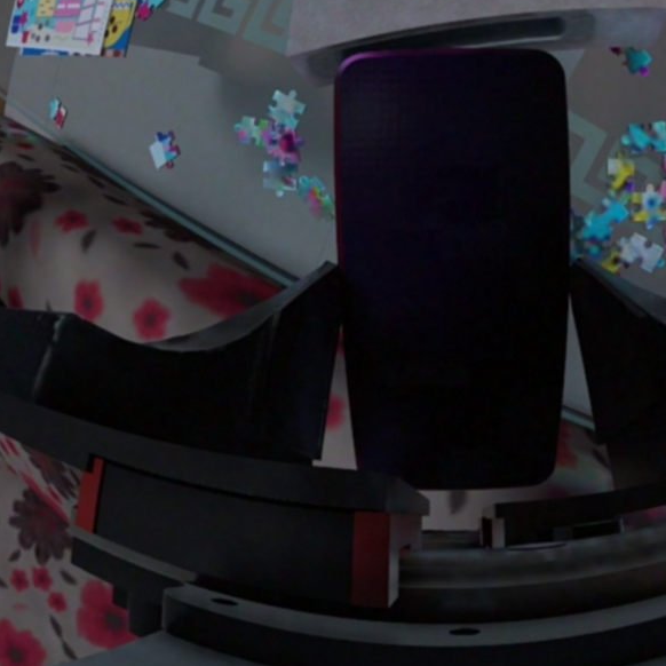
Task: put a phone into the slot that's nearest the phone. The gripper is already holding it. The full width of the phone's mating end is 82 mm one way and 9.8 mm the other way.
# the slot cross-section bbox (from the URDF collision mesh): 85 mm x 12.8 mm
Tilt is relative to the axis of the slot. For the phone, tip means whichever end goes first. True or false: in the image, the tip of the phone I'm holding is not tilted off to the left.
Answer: True
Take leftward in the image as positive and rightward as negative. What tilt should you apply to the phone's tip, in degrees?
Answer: 5°
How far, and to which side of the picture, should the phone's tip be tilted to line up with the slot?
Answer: 5° to the left
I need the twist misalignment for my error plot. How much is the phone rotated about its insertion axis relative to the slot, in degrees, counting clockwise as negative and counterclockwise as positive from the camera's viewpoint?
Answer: -7°
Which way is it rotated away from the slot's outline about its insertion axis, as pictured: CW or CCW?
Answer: CW
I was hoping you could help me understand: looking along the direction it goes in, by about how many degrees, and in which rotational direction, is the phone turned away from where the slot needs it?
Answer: 7° clockwise
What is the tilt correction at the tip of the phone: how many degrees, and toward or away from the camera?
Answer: 19° away from the camera
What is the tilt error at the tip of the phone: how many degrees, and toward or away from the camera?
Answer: 19° toward the camera
